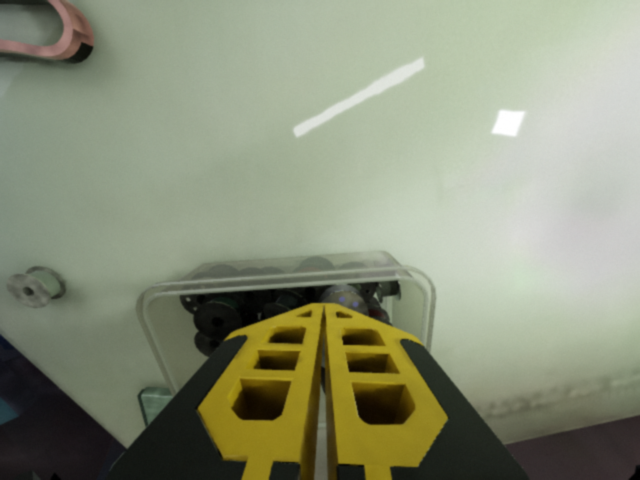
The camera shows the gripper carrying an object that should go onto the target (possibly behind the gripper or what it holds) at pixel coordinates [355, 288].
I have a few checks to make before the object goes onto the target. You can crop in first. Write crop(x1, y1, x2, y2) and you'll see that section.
crop(270, 240, 390, 360)
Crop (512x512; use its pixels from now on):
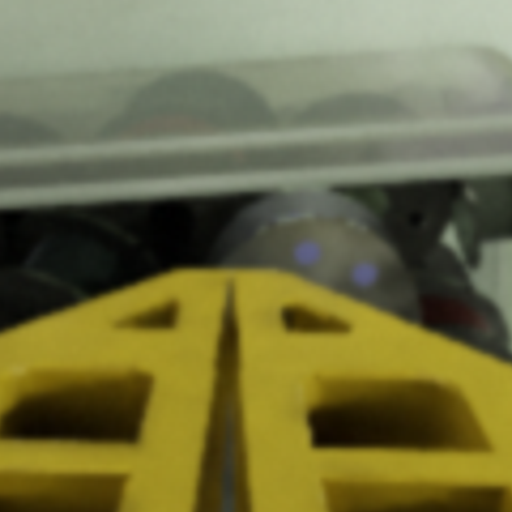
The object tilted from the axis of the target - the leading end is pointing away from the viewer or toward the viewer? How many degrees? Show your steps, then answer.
Leading end at [304, 284]
10 mm back along its center line: [313, 327]
If it were straight, that would be at [312, 348]
The difference has a component of 19.2 px toward the viewer
At about 8.56 px/mm, that's 19.2 / 8.56 = 2.2 mm
Its rear end leans asin(2.2 / 10) = 13° that way, so its leading end points away from the viewer
So: 13 degrees away
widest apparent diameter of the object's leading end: 200 px
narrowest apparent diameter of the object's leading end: 188 px
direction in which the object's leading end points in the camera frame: [0.00, -0.14, 0.99]
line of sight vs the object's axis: 24 degrees
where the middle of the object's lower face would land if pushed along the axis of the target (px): [295, 211]
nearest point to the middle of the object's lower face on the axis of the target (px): [380, 276]
